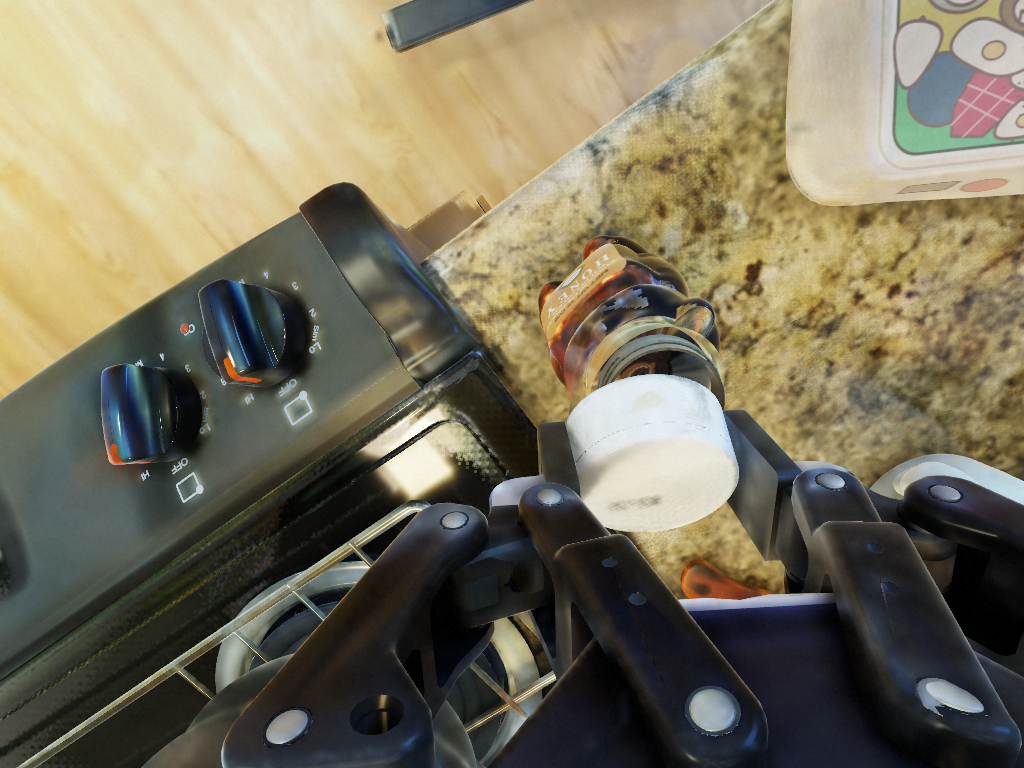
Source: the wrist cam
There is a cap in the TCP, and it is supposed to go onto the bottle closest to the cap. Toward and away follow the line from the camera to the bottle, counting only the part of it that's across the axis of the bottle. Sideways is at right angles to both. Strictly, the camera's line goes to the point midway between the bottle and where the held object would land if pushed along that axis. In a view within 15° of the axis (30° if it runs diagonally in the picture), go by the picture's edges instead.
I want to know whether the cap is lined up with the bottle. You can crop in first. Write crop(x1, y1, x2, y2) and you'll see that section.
crop(510, 230, 800, 520)
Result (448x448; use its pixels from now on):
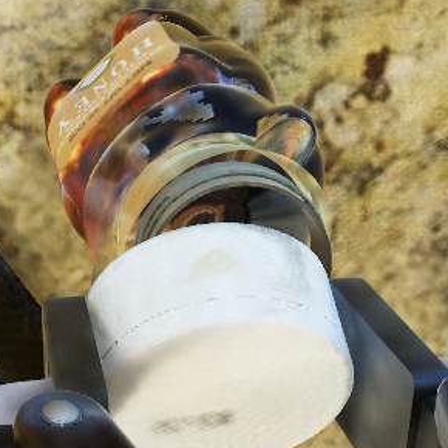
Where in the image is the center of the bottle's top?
(238, 270)
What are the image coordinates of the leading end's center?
(204, 308)
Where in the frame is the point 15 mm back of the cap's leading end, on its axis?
(220, 380)
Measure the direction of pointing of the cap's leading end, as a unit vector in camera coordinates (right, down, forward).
[-0.03, -0.71, 0.70]
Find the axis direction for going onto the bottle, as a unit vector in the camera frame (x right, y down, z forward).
[0.00, -0.34, 0.94]
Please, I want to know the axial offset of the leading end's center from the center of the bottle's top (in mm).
10.0 mm
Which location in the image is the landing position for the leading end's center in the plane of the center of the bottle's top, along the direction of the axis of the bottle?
(193, 285)
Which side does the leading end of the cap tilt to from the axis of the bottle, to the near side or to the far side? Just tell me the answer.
near side
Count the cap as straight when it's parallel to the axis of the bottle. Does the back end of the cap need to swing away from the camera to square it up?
No
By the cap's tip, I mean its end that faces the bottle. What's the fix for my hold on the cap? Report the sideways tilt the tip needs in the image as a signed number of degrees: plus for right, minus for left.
-11°
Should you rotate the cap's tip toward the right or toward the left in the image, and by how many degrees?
Toward the left, 11°
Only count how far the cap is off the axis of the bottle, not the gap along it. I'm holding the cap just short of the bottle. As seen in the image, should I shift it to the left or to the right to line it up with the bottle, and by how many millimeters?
To the right, 8.1 mm
